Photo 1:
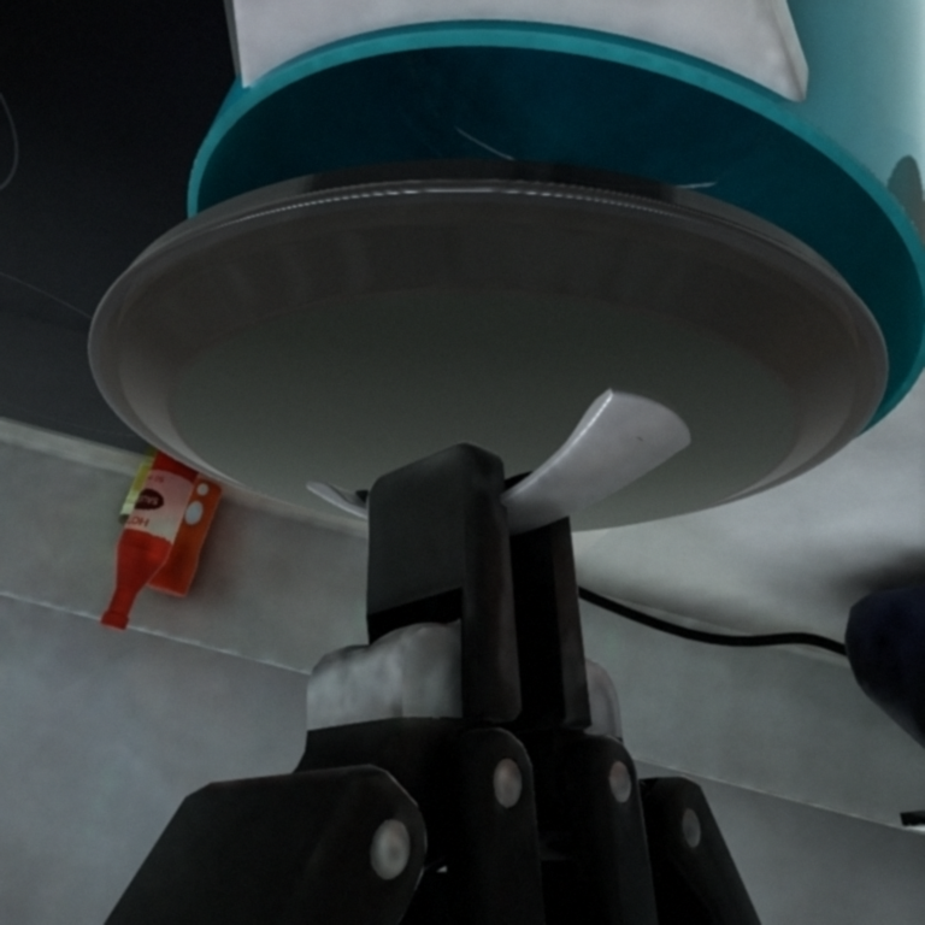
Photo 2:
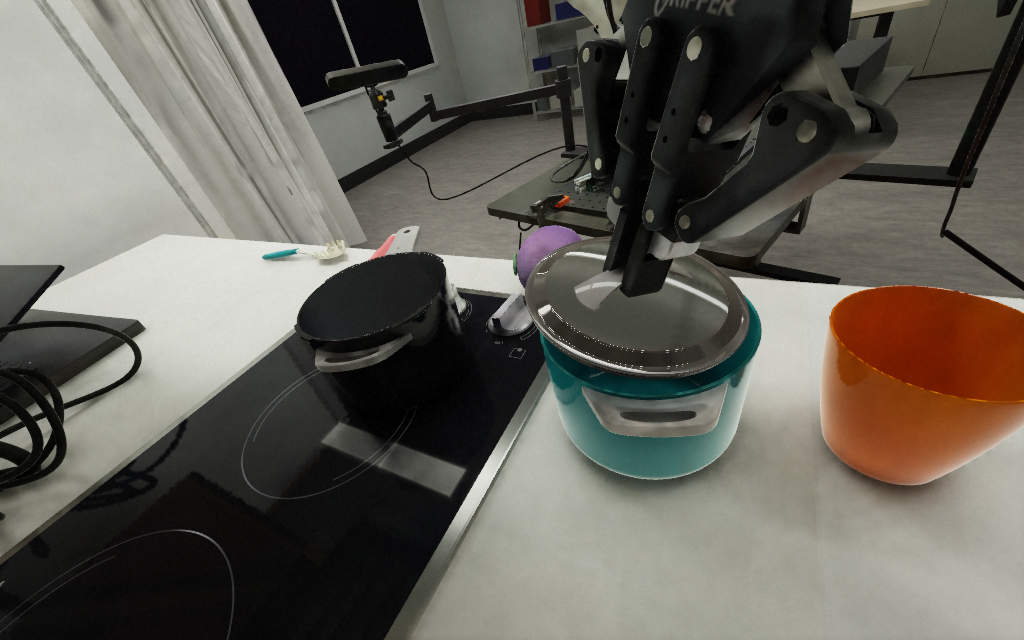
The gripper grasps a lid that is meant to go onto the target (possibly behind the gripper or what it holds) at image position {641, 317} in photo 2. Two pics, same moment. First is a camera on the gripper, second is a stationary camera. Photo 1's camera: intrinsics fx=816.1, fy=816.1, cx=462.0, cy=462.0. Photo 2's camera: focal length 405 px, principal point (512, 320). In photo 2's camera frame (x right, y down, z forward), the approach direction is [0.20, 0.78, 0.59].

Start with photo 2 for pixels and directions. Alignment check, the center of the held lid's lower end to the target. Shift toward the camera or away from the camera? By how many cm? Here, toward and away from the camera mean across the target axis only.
toward, 0.03 cm
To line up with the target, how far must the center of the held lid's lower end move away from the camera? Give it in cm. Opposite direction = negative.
-0.03
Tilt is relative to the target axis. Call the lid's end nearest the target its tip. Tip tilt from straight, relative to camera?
3° away from the camera.
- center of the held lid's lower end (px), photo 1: (482, 403)
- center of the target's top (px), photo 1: (533, 342)
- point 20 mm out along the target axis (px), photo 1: (507, 453)
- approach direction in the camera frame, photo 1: [0.23, -0.90, 0.37]
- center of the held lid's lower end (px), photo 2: (630, 299)
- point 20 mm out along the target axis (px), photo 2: (641, 287)
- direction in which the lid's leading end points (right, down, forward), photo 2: [0.03, 0.74, 0.67]
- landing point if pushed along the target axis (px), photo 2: (631, 317)
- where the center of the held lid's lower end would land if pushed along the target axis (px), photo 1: (499, 336)
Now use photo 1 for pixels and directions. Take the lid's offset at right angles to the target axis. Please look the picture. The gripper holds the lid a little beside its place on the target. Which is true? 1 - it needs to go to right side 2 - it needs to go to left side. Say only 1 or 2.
1
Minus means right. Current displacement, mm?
5.6 mm
